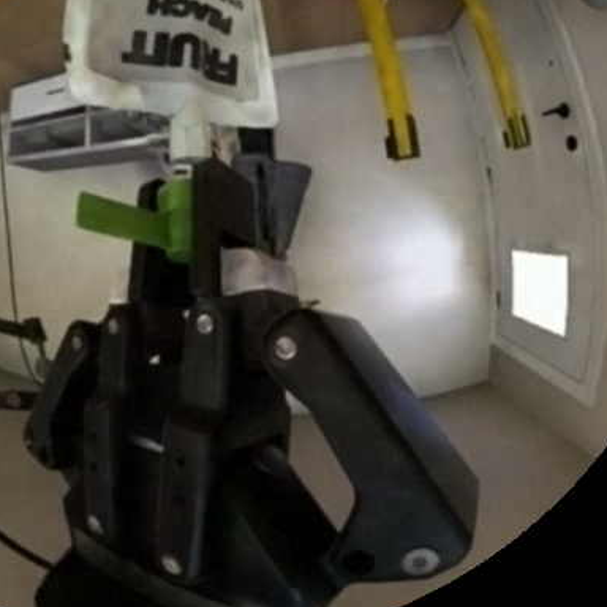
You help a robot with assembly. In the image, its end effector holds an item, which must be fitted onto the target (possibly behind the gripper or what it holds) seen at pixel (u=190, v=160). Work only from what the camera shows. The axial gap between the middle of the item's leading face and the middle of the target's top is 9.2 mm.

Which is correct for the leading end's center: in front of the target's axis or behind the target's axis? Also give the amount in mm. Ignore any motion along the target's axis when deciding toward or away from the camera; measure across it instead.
Unclear from this view: probably between 2 mm in front and 9 mm behind. I'd look again from closer, or from another side.
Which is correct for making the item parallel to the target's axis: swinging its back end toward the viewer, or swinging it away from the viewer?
away
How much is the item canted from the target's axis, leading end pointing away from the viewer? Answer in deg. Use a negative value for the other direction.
23
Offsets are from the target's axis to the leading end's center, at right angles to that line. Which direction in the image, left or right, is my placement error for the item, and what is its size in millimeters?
Left, 2 mm
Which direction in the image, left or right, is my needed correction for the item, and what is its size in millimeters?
Right, 2 mm
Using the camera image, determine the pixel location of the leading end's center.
[187, 193]
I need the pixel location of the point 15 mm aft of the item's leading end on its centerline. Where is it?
[190, 240]
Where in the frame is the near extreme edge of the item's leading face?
[186, 177]
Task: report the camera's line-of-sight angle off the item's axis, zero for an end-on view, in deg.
61°
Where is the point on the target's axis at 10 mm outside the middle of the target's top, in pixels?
[193, 194]
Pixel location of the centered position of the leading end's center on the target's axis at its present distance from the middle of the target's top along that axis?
[192, 191]
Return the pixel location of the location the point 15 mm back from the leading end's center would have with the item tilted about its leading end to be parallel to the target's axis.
[190, 243]
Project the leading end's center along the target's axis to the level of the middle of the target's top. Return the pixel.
[185, 162]
